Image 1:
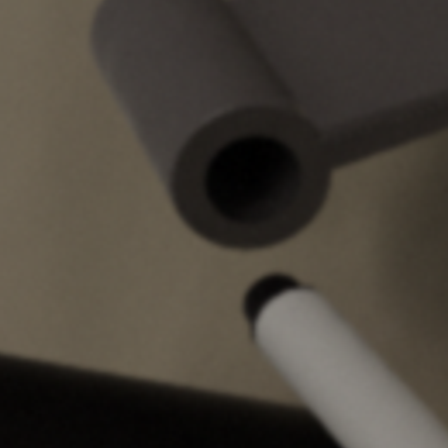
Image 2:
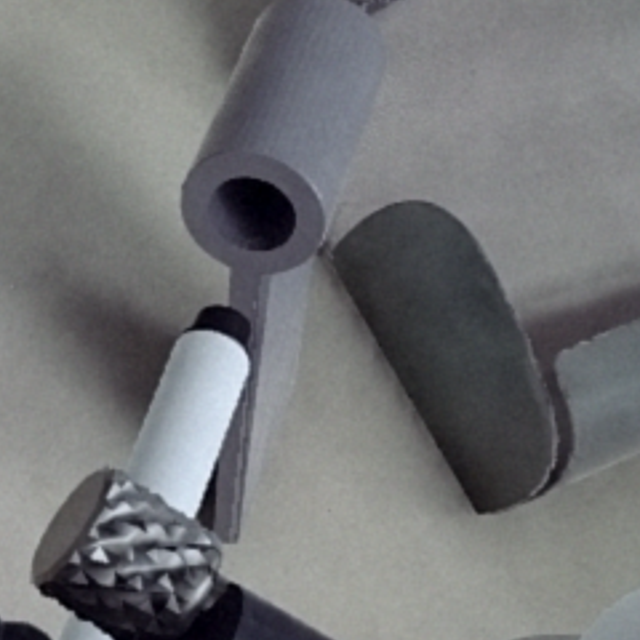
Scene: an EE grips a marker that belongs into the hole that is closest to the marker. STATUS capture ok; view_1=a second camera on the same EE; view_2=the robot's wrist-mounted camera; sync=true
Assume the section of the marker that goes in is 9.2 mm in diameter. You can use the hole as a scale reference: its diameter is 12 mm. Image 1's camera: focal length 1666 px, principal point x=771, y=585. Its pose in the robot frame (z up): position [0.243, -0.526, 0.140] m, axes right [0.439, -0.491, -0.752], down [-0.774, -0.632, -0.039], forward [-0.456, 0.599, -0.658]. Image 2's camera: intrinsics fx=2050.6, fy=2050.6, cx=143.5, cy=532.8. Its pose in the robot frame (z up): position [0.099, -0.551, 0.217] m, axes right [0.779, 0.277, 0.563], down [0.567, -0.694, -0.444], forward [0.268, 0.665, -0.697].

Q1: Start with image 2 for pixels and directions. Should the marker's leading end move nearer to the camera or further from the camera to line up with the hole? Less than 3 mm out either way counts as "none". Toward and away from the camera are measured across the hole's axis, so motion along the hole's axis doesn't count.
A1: Further
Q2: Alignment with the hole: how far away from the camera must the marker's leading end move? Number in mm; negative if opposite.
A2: +6.9
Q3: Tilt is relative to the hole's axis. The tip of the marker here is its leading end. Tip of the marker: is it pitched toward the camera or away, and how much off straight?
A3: Toward, 8°
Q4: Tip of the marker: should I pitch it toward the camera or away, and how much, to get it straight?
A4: Away, 8°
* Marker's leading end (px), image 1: x=272, y=300
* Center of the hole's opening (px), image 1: x=253, y=180
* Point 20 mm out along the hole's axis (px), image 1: x=305, y=262
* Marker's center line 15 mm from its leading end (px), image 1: x=334, y=370
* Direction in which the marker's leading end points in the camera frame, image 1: [-0.60, -0.59, 0.54]
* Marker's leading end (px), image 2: x=224, y=324
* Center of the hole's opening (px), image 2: x=251, y=214
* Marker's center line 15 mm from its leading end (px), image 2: x=189, y=416
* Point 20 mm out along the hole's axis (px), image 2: x=213, y=308
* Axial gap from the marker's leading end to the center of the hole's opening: 29.6 mm
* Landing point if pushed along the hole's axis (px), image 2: x=281, y=181
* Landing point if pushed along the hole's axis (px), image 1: x=196, y=172
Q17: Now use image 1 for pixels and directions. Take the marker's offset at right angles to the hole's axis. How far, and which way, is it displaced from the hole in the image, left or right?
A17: 5.5 mm left
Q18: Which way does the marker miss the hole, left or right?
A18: left
